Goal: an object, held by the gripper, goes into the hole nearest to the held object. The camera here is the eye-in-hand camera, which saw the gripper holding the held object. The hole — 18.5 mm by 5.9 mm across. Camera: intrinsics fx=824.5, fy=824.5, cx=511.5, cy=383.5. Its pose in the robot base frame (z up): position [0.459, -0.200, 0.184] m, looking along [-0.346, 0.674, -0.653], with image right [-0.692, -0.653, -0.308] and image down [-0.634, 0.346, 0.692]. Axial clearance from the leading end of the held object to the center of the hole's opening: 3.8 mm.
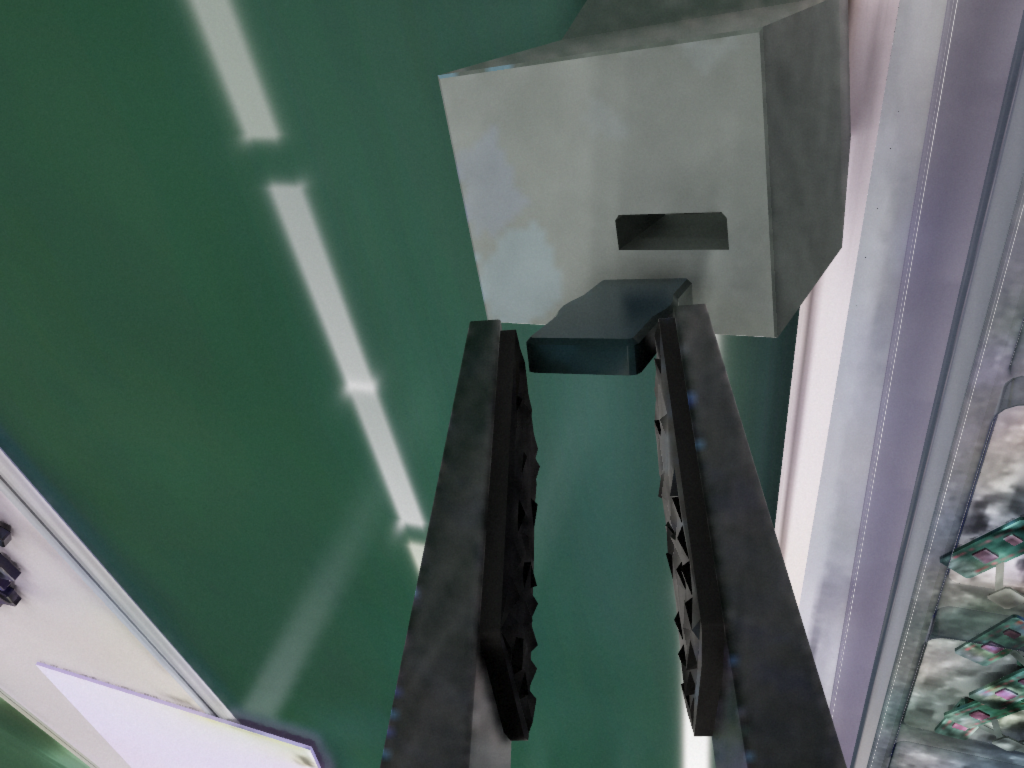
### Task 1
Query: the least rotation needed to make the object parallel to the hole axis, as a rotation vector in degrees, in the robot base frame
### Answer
[-11, -1, 4]

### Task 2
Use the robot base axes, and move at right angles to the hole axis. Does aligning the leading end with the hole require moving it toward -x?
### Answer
no

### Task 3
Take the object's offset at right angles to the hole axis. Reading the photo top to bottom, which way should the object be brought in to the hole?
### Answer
Toward the top

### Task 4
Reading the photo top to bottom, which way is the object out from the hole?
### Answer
Toward the bottom

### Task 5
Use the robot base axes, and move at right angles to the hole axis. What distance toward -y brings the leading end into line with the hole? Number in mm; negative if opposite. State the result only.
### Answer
7

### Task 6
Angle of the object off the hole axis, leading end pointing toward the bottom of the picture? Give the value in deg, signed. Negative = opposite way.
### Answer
8

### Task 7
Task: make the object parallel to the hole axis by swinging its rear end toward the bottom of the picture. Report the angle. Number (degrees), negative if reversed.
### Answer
8

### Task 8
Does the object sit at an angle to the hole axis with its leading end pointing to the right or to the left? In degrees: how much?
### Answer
left, 8 degrees

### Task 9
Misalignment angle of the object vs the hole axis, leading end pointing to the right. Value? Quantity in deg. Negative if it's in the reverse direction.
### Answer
-8

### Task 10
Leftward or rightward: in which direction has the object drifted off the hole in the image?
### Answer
Leftward

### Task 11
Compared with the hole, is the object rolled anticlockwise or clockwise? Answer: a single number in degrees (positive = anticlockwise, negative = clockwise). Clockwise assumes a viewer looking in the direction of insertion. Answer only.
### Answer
-1

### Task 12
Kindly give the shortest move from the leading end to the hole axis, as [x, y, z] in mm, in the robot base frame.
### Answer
[5.7, -7.0, -2.0]

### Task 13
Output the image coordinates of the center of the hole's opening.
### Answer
(670, 231)

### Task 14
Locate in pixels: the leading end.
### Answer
(646, 291)

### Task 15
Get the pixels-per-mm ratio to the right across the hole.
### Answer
6.1

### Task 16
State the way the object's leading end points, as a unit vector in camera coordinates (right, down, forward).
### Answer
[0.40, -0.34, 0.85]

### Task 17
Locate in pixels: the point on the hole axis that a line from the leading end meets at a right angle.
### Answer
(660, 239)

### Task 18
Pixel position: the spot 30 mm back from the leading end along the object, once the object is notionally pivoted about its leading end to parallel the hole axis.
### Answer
(556, 372)

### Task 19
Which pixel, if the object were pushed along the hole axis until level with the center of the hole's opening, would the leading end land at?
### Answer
(655, 283)
